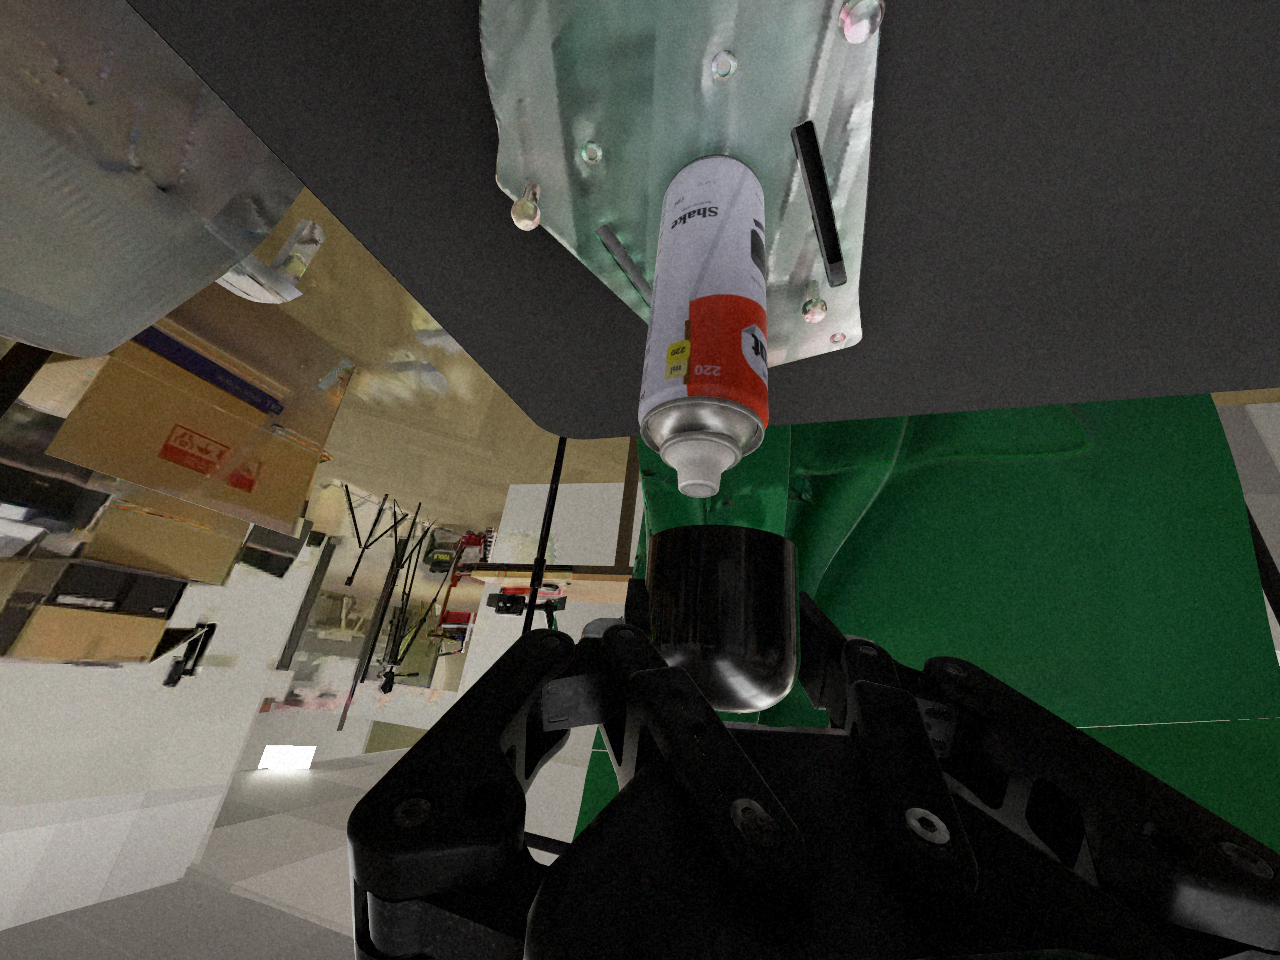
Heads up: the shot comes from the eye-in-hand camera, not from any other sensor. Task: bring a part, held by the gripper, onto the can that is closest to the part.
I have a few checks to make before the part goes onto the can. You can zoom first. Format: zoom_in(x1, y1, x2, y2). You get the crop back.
zoom_in(600, 400, 930, 730)
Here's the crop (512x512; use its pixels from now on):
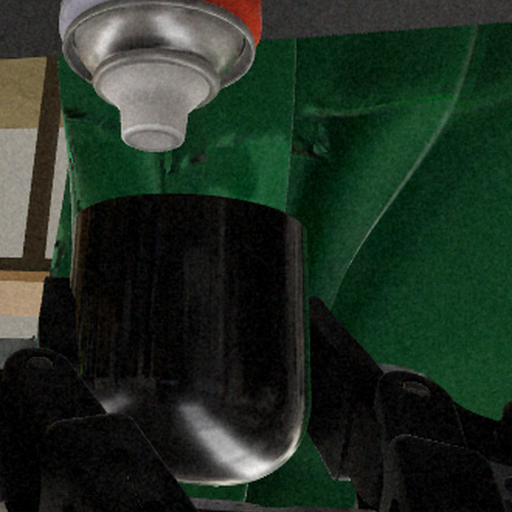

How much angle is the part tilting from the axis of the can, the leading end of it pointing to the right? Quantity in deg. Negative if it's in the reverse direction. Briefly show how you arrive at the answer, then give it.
Leading end at [187, 230]
50 mm back along its center line: [180, 465]
If it were straight, that would be at [181, 465]
The difference has a component of 0.5 px to the left
At about 4.93 px/mm, that's 0.5 / 4.93 = 0.1 mm
Its tail end leans asin(0.1 / 50) = 0° that way
So: 0

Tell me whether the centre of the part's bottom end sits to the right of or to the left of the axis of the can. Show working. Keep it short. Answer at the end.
Leading end at [187, 230], can at [152, 141]
Gap along the axis ≈ 21.5 mm
Pushed straight on, it lands at [189, 146]
Its miss has a component of 37.1 px to the right
Scale that way ≈ 4.08 px/mm
Offset = 37.1 / 4.08 = 9.1 mm
So: right
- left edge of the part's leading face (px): [75, 223]
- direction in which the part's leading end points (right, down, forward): [0.10, -0.91, 0.41]
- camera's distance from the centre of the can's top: 17.3 cm
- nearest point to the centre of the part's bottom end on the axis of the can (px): [148, 225]
